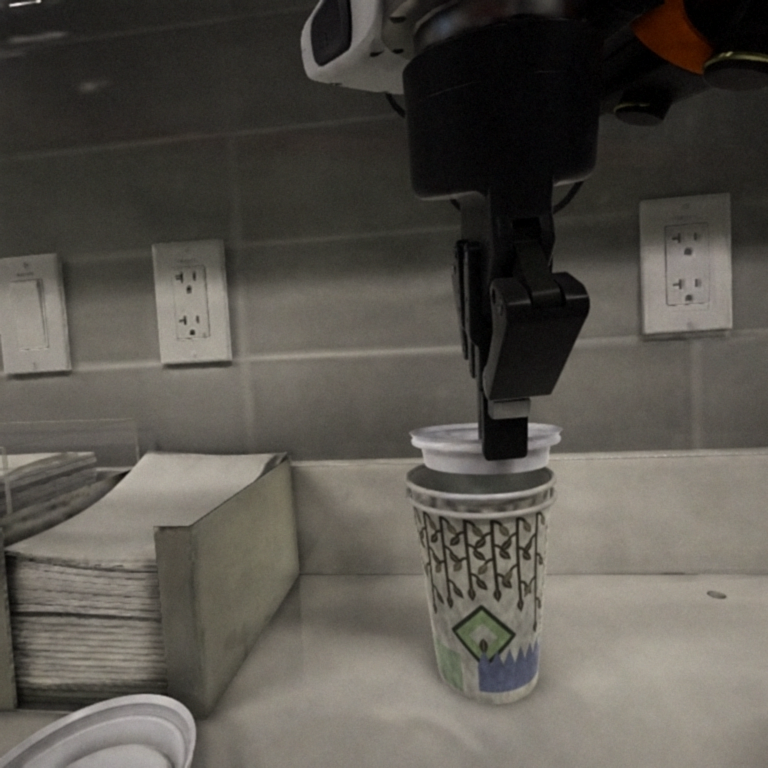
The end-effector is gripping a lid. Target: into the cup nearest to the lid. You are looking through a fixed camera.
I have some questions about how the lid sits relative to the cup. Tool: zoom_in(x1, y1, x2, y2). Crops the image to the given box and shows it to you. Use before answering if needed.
zoom_in(390, 350, 670, 630)
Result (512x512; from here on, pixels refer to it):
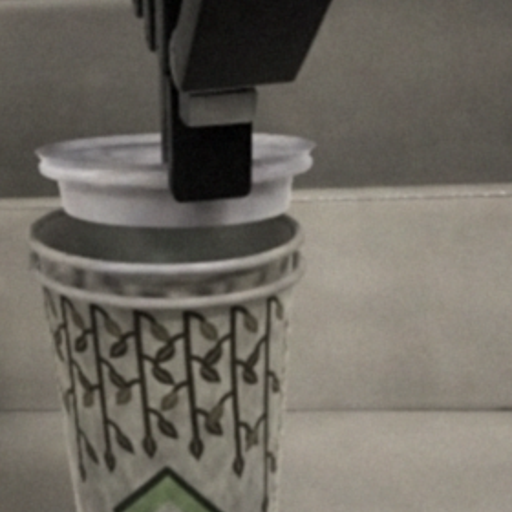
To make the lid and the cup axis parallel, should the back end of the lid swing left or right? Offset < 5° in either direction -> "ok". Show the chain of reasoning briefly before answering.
Leading end at (172, 205)
10 mm back along its center line: (171, 176)
If it were straight, that would be at (171, 176)
The difference has a component of 0.3 px left
At about 3.03 px/mm, that's 0.3 / 3.03 = 0.1 mm
Its back end leans asin(0.1 / 10) = 1° that way, so its leading end points right
=> ok
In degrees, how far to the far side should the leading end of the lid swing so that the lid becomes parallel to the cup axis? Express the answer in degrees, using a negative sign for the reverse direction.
3
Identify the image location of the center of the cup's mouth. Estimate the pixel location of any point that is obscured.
(161, 225)
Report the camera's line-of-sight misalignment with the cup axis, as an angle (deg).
75
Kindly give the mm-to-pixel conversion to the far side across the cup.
0.8
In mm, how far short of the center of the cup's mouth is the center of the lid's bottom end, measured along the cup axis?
5.4 mm
